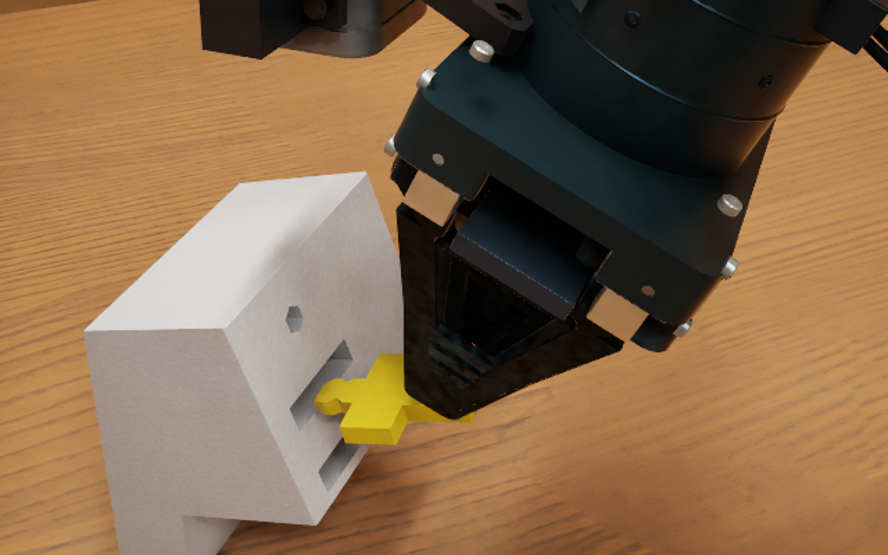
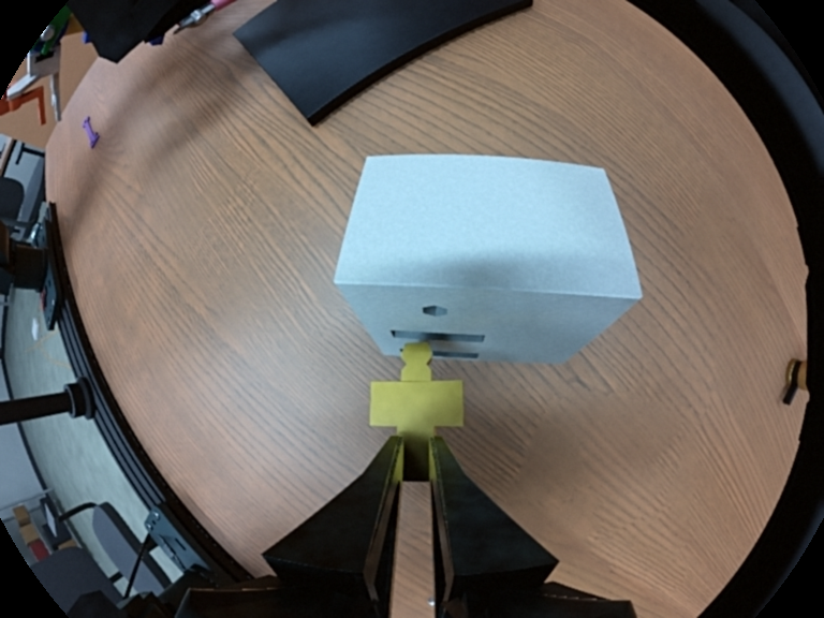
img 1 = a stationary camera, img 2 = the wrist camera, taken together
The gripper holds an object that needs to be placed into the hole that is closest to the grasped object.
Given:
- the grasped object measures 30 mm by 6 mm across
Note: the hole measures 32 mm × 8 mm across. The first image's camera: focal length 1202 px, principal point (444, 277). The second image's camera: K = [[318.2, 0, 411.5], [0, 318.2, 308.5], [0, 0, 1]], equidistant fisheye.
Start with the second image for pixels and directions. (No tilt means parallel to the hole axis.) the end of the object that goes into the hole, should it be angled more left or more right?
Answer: right

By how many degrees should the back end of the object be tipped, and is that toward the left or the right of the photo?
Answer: 5°, toward the left.

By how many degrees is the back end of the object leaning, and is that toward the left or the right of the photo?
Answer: 5°, toward the right.

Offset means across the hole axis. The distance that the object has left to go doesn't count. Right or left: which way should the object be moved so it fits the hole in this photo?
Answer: right

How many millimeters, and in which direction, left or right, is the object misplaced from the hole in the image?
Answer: 6.7 mm, left

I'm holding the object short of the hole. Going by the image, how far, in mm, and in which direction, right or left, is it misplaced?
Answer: 6.7 mm, left

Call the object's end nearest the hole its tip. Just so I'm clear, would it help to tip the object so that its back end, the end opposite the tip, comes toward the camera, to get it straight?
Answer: Yes

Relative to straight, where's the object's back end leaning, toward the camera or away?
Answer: It's leaning away from the camera.

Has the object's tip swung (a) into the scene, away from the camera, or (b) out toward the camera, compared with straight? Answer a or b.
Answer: b
